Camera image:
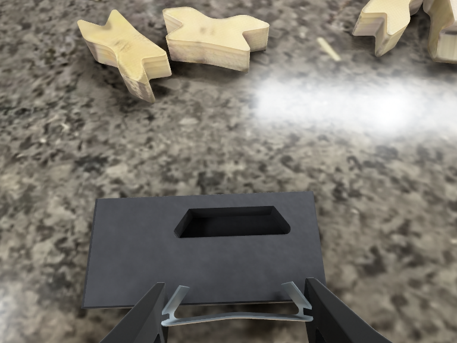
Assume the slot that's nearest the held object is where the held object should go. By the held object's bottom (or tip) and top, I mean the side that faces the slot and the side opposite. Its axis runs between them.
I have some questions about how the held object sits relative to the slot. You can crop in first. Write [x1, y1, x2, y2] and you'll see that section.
[130, 113, 360, 343]
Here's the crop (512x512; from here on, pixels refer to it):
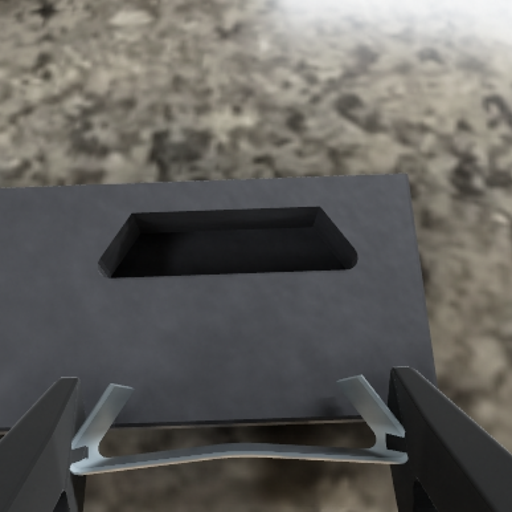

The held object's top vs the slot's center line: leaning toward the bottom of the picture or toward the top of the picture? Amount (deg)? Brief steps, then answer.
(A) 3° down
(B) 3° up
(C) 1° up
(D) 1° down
Bottom at (236, 420)
20 mm back along its center line: (237, 423)
If it were straight, that would be at (236, 415)
The difference has a component of 7.6 px toward the bottom of the picture
At about 7.76 px/mm, that's 7.6 / 7.76 = 1.0 mm
Its top leans asin(1.0 / 20) = 3° that way, so its bottom points toward the top of the picture
Answer: A

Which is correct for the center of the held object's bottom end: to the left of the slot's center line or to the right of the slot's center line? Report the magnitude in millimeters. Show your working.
Bottom at (236, 420), slot at (227, 241)
Gap along the axis ≈ 2.7 mm
Pushed straight in, it lands at (236, 420)
Its miss has a component of 8.2 px to the right
Scale that way ≈ 5.7 px/mm
Offset = 8.2 / 5.7 = 1.4 mm
Answer: Right, 1.4 mm

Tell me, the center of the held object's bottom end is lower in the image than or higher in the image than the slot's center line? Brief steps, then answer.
Bottom at (236, 420), slot at (227, 241)
Gap along the axis ≈ 2.7 mm
Pushed straight in, it lands at (236, 420)
Its miss has a component of 179.1 px toward the bottom of the picture
Scale that way ≈ 5.85 px/mm
Offset = 179.1 / 5.85 = 30.6 mm
Answer: Lower
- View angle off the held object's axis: 1°
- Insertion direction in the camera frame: [0.02, 0.40, 0.92]
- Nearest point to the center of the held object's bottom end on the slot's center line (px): (226, 237)
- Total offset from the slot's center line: 30.6 mm
